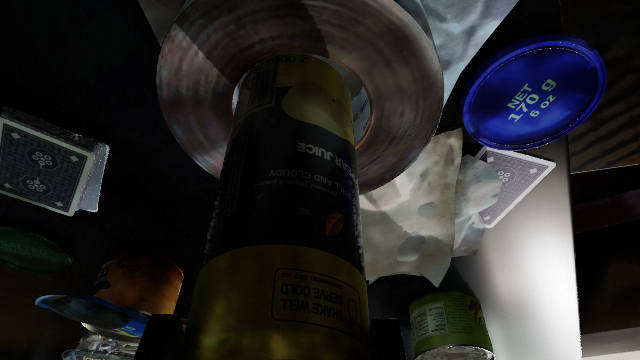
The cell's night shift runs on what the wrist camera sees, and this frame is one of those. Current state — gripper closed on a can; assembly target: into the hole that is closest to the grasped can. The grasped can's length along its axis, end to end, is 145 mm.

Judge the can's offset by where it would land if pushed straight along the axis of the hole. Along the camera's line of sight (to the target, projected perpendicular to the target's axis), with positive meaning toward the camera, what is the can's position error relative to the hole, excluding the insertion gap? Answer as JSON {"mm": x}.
{"mm": 16.4}
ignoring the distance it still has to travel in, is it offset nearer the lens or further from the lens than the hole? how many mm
nearer the lens, 16.4 mm
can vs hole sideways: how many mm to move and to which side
3.8 mm, right
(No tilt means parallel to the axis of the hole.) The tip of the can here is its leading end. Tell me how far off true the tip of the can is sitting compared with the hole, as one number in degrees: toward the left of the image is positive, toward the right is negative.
2°
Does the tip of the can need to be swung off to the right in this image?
Yes.
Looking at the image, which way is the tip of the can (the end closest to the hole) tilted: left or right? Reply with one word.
left
